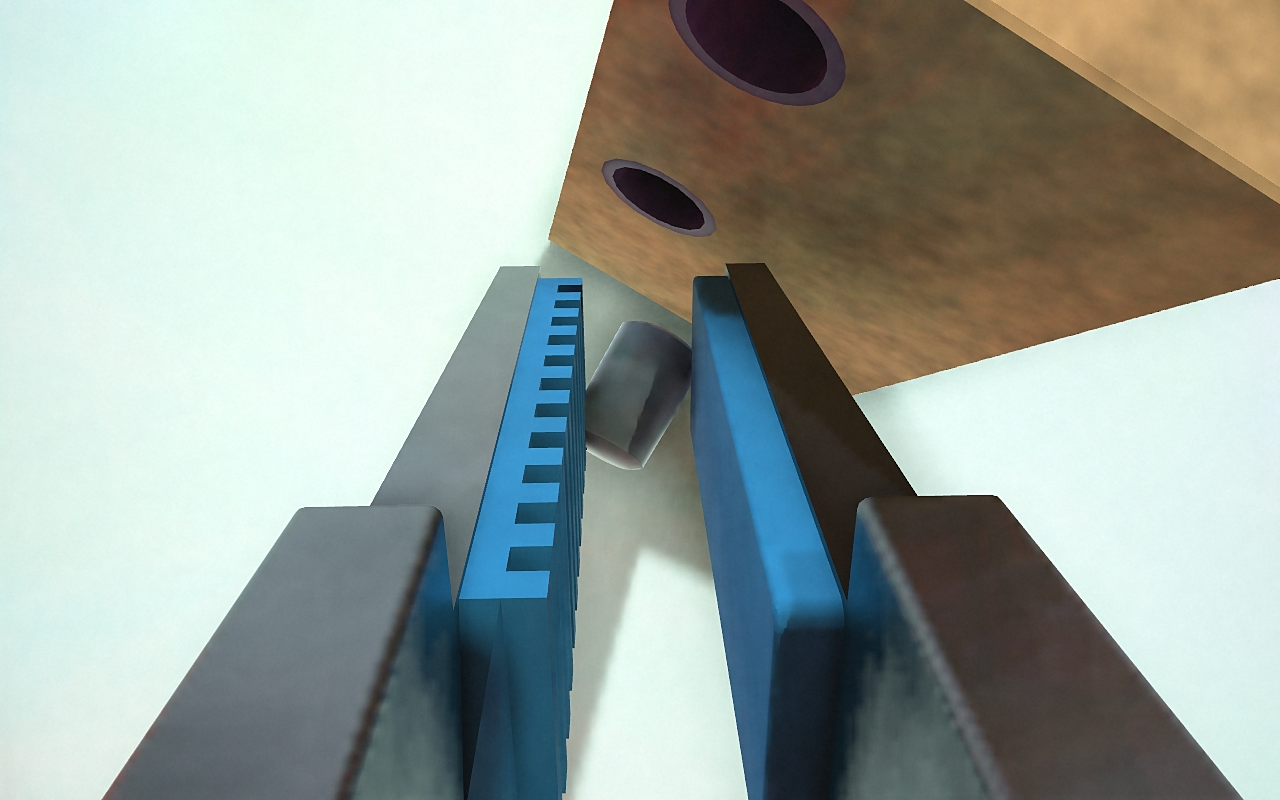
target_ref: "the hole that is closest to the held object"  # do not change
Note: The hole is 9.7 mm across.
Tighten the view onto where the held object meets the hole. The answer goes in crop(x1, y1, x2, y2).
crop(470, 100, 900, 530)
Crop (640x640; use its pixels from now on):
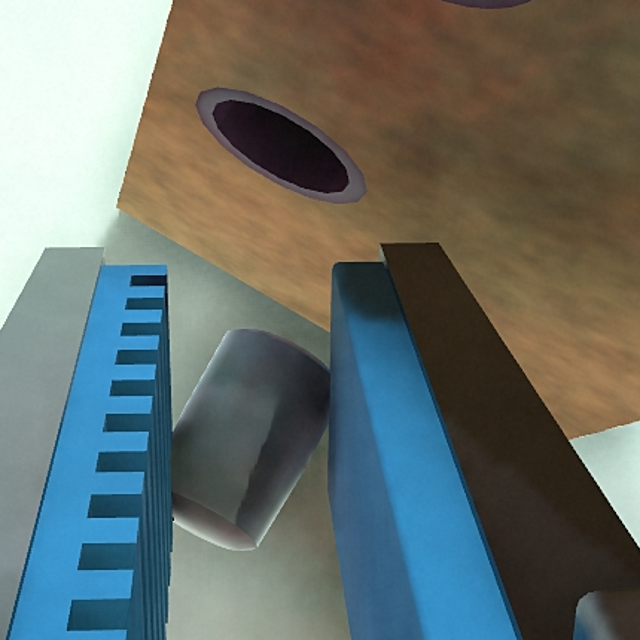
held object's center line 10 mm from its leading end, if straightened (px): [212, 494]
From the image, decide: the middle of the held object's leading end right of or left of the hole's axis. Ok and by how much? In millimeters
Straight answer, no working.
right, 6.9 mm
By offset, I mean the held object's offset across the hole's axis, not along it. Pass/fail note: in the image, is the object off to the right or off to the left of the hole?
Off to the right
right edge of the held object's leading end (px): [345, 390]
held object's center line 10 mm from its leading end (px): [214, 493]
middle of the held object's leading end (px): [287, 358]
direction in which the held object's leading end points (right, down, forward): [0.46, -0.85, 0.24]
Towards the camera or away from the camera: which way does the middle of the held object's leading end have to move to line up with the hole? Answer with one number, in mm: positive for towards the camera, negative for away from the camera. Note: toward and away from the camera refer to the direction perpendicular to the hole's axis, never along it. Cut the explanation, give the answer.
2.2
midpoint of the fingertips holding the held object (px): [243, 379]
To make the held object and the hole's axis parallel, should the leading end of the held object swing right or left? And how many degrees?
0°
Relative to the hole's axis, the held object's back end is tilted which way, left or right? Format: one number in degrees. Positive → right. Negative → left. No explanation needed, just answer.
0
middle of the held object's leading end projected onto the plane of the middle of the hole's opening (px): [368, 212]
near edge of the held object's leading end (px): [300, 340]
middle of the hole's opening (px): [280, 148]
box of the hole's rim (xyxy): [213, 100, 348, 192]
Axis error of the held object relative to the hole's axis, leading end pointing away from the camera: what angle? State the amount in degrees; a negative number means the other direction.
4
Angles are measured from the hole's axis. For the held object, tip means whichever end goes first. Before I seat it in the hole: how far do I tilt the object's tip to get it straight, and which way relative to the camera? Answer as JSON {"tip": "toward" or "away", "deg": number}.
{"tip": "toward", "deg": 4}
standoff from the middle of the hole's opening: 11.2 mm
